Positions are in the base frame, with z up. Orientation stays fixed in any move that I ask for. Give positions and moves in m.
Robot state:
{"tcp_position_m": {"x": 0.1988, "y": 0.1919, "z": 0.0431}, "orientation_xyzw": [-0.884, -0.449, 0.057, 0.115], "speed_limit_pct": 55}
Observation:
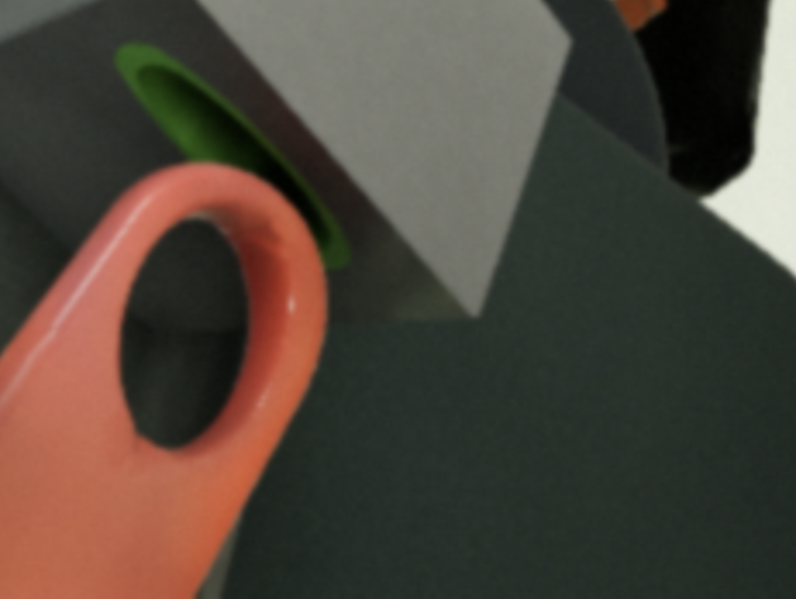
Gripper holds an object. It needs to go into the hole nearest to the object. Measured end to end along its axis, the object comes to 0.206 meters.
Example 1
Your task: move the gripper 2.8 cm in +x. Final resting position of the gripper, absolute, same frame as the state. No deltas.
{"x": 0.2268, "y": 0.1919, "z": 0.0431}
